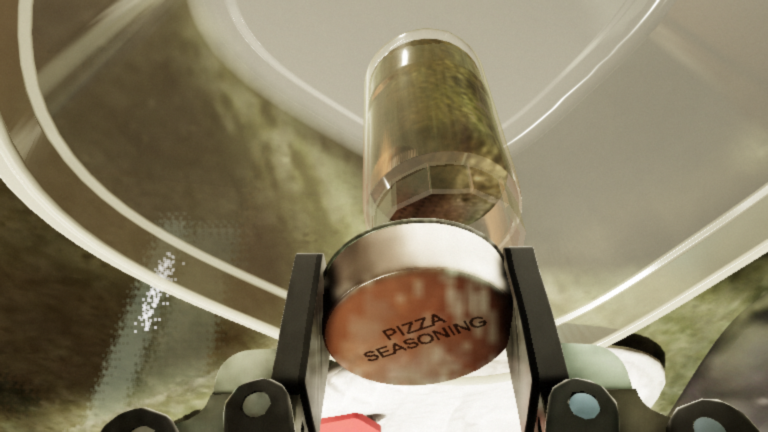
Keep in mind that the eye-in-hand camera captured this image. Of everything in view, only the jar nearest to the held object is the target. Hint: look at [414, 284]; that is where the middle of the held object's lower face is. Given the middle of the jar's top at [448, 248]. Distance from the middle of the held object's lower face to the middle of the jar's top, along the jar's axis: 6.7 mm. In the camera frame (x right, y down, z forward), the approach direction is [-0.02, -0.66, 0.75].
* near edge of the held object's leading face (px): [404, 216]
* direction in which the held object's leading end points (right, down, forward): [-0.04, -0.67, 0.74]
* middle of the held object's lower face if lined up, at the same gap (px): [451, 268]
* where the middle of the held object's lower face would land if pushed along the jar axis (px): [412, 264]
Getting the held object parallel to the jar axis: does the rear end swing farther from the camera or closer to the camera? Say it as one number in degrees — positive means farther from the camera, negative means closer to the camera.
-1
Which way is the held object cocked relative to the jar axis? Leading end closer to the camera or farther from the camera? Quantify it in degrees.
closer, 1°
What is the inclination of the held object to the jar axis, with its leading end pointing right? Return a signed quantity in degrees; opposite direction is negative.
-1
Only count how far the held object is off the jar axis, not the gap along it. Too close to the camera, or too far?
Too far.
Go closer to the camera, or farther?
Closer.
